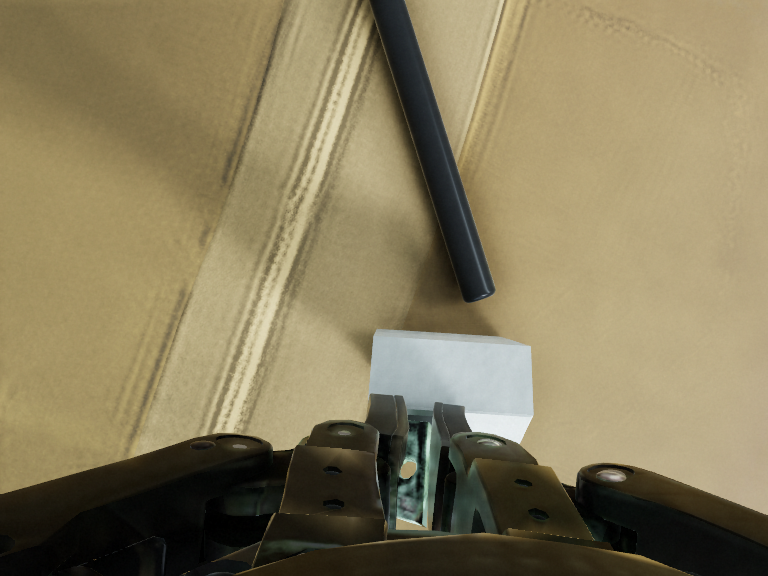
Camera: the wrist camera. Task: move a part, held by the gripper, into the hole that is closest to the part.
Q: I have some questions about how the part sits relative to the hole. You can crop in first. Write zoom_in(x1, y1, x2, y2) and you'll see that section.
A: zoom_in(310, 380, 480, 550)
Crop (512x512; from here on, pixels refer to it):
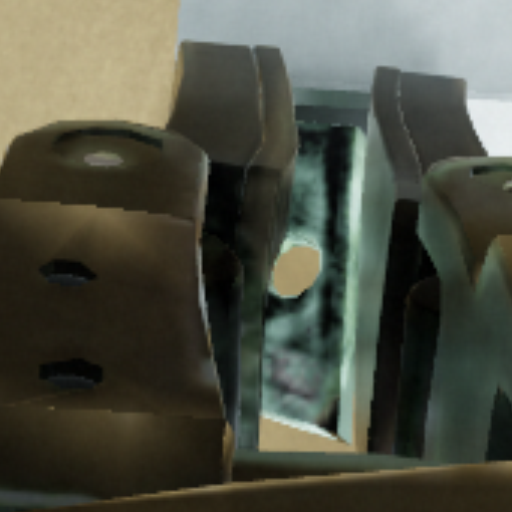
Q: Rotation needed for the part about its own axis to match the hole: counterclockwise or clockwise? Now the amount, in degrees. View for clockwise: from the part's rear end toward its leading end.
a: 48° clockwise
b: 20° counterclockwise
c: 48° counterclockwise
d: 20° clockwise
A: d
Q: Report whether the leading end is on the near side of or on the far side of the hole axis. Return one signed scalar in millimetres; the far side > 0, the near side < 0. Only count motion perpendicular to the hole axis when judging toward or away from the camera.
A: -2.7
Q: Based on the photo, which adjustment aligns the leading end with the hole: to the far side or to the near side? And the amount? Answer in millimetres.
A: Far side, 2.7 mm
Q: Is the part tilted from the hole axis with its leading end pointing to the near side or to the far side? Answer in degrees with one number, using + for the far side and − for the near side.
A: -1
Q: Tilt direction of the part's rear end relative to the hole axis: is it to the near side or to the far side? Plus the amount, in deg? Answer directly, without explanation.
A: Far side, 1°
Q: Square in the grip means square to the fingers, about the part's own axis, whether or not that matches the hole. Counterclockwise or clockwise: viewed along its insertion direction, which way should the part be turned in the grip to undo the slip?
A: It should be turned clockwise in the grip.
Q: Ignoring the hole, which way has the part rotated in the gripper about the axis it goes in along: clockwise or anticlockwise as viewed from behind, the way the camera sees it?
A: anticlockwise
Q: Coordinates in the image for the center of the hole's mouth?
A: (301, 118)
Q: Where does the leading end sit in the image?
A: (304, 118)
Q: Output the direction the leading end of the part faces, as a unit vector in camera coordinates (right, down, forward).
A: [0.07, -0.86, 0.50]
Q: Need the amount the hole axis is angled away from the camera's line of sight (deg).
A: 68°
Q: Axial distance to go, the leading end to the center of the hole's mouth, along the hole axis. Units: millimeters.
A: 1.0 mm
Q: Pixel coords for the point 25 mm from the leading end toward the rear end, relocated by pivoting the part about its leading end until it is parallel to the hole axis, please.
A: (288, 431)
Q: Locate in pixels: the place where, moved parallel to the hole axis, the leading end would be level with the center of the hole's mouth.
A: (305, 106)
